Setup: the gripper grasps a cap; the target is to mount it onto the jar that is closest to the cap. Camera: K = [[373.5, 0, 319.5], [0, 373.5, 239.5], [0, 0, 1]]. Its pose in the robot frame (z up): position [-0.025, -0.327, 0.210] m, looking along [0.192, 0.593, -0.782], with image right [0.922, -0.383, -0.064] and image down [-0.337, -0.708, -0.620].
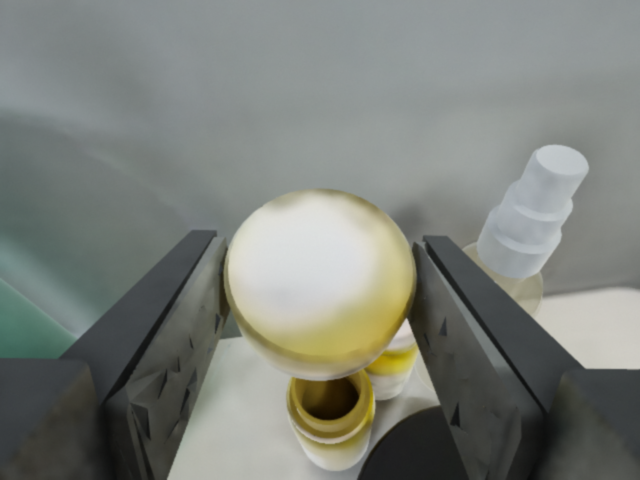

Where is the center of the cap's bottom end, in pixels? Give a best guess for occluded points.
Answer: (318, 294)

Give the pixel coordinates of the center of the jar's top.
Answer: (328, 384)

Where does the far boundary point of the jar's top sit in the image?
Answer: (323, 348)

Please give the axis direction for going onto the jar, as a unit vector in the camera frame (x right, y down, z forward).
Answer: [0.06, 0.62, 0.78]

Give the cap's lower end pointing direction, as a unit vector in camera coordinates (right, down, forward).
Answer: [-0.03, 0.49, 0.87]

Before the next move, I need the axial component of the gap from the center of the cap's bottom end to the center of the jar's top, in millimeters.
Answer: 71.9

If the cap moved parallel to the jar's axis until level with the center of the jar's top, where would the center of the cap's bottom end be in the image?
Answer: (332, 400)

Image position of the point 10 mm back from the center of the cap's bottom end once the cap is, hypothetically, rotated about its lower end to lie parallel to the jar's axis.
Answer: (314, 265)

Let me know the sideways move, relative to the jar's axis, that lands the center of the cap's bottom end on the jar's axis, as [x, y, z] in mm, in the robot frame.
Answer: [0.7, 5.6, 0.0]

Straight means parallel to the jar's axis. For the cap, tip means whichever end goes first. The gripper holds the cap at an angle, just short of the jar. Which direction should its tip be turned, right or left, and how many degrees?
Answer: Right, 4 degrees

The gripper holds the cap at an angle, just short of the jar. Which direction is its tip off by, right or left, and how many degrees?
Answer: Left, 4 degrees

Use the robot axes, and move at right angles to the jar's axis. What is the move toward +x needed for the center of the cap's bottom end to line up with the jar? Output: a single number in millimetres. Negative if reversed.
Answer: 0.7

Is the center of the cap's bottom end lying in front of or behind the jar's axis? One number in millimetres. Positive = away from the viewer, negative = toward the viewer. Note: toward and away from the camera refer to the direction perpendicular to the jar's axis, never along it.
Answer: -5.6

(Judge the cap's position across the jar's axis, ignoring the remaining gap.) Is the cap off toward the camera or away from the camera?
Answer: toward the camera

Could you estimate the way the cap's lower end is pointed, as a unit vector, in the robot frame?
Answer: [-0.03, 0.18, -0.98]

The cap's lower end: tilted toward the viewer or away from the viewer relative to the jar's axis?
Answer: Away

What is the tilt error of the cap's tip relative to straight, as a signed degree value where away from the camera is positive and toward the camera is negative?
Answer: +9°
